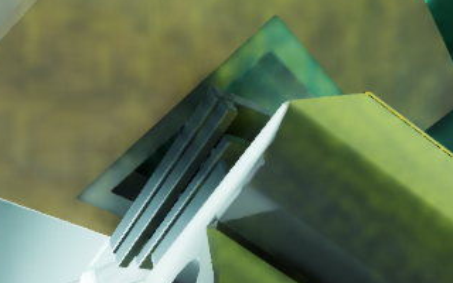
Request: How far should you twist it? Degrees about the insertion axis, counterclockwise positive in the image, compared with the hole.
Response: -16
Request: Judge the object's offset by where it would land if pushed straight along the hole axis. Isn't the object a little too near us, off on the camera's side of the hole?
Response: Yes
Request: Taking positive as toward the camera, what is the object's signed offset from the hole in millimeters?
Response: +2 mm
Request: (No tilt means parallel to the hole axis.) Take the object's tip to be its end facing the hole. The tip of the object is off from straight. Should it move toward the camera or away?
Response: toward
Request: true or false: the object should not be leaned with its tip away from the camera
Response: true
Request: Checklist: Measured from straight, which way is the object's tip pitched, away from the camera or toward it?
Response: The tip is pitched 5° away from the camera.
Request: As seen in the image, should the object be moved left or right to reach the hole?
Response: Right
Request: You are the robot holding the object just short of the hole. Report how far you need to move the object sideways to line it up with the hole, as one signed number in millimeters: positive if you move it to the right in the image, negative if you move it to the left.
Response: +4 mm
